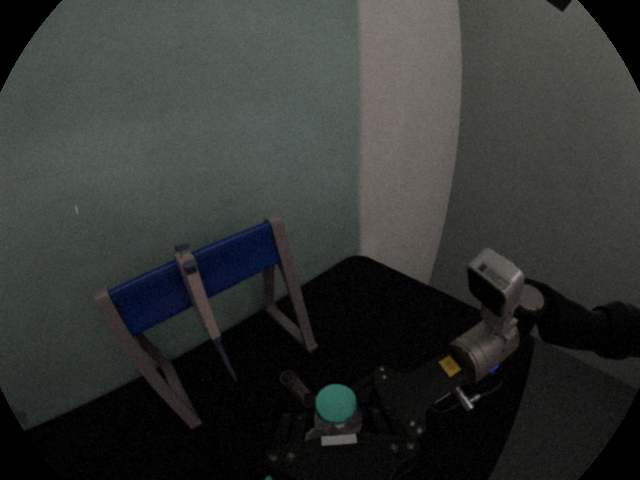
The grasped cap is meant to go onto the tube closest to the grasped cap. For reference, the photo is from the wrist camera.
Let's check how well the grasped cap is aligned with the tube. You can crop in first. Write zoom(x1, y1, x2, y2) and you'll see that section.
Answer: zoom(290, 370, 400, 480)
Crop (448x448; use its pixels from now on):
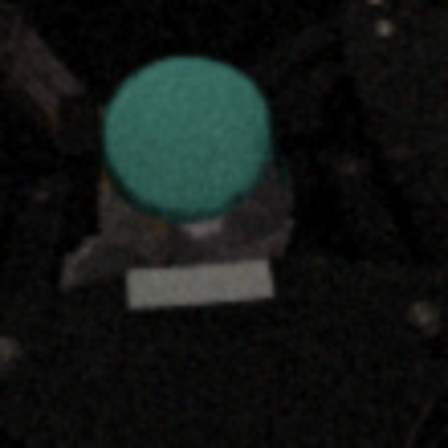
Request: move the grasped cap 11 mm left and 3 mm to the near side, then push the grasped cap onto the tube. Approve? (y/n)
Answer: No. That move goes the wrong way. Tilt the grasped cap's upper end 10° to the far side, pivoting on its lower end. Shift the grasped cap 11 mm right and 3 mm to the near side. Then guide it straight on.
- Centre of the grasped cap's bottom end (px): (185, 145)
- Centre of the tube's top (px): (233, 193)
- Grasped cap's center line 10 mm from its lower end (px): (186, 137)
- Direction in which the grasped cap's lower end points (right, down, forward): [0.03, 0.76, 0.65]
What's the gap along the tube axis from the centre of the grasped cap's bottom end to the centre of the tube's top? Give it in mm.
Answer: Can't tell exactly at this size: about 7 to 31 mm. A closer look would help.
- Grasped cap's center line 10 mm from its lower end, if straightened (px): (186, 128)
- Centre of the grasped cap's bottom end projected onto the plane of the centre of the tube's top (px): (183, 176)
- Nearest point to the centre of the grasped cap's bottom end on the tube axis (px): (240, 163)
